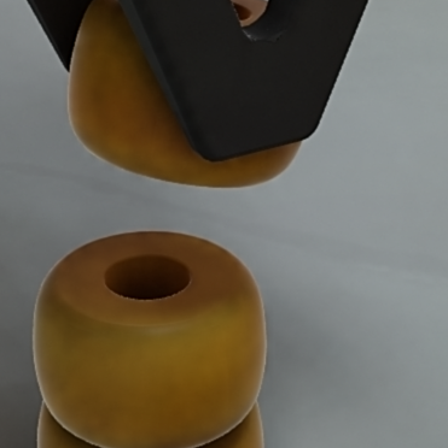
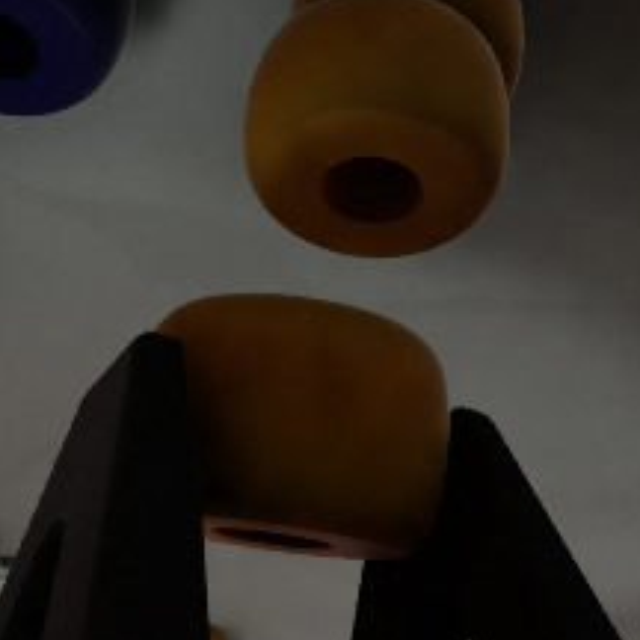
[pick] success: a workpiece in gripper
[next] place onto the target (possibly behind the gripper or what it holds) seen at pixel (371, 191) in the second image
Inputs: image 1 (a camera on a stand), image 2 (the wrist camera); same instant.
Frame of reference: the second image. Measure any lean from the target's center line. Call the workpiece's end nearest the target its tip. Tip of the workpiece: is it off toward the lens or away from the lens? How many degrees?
Toward the lens, 16.7°
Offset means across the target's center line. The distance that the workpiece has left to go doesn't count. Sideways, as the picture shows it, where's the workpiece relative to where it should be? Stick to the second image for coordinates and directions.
Too far left
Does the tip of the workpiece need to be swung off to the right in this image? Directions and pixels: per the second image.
No.
